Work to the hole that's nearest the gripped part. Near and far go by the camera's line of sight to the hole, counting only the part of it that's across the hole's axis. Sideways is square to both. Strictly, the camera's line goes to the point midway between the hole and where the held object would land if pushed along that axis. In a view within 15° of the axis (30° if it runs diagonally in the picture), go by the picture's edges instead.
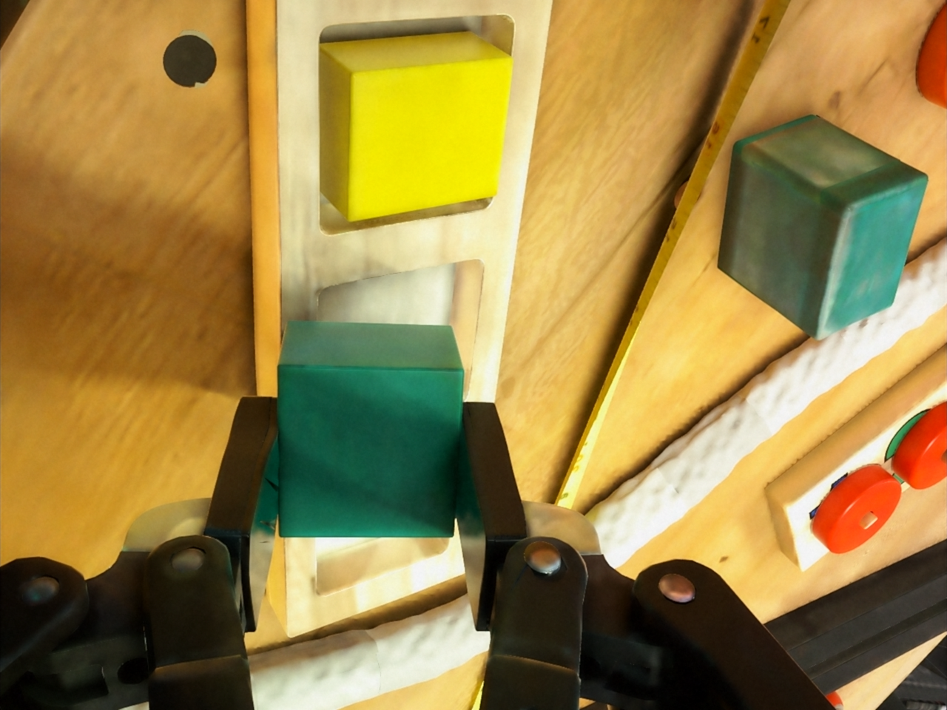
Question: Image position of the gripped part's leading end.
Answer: (368, 402)
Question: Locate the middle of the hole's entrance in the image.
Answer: (399, 350)
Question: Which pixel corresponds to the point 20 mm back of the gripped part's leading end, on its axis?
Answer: (369, 447)
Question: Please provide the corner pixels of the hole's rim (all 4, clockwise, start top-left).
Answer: (317, 287), (486, 256), (467, 402), (315, 443)
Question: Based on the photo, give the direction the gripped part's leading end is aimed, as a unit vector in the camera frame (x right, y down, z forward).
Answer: [-0.11, -0.36, 0.93]
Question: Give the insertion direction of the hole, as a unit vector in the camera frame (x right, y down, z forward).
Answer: [-0.49, -0.54, 0.68]
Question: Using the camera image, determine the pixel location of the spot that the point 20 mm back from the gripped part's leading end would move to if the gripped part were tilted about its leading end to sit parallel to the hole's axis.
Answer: (413, 464)
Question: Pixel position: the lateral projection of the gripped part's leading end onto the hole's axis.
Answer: (428, 385)
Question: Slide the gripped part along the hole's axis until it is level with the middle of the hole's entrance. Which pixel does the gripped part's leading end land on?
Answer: (342, 365)
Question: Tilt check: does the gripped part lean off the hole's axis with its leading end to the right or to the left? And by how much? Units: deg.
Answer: right, 12°
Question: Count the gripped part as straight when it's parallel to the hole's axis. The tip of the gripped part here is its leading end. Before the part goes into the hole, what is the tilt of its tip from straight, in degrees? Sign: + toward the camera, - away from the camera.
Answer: -26°
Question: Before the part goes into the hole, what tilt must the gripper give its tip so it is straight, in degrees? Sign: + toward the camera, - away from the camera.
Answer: +26°
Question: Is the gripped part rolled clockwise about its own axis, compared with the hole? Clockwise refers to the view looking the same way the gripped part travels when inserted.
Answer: yes
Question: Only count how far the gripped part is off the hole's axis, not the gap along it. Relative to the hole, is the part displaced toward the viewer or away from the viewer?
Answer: Toward the viewer
